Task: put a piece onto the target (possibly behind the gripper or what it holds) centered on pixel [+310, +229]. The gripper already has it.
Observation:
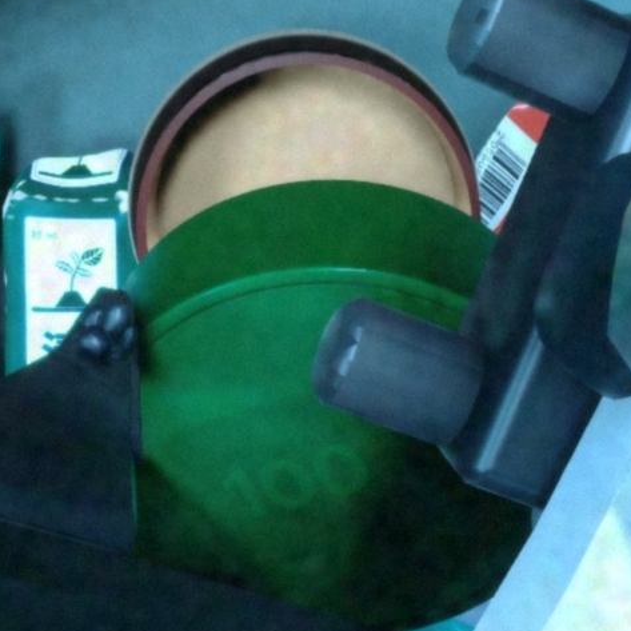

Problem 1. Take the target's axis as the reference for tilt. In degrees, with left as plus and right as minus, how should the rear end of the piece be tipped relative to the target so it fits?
-4°
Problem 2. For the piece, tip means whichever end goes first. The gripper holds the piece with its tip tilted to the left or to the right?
The tip is tilted to the right.
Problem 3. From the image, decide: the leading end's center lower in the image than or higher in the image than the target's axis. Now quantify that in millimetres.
16.7 mm lower
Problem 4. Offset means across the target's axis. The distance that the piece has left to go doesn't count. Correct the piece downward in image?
No
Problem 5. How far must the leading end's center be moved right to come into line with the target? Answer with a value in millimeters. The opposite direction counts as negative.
-2.1
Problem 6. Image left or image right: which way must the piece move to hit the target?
Image left
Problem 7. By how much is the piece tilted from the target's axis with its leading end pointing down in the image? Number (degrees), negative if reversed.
-22
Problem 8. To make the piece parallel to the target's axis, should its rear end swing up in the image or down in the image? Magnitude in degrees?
22 degrees up
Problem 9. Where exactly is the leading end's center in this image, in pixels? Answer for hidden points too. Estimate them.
(334, 380)
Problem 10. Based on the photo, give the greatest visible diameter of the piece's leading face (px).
461
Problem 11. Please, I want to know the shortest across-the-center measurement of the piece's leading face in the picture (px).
362
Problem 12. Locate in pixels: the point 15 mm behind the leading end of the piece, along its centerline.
(332, 448)
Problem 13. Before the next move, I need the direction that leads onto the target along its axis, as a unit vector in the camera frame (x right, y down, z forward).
[-0.06, -0.22, 0.97]
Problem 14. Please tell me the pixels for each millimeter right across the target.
5.9
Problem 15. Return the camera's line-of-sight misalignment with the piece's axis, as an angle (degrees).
38
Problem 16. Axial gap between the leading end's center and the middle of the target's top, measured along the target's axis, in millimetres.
Can't tell exactly from nearly end-on: roughly 26 to 48 mm. A side view would settle it.
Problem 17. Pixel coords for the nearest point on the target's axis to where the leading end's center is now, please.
(320, 268)
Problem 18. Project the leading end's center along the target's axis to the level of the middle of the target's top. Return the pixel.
(322, 324)
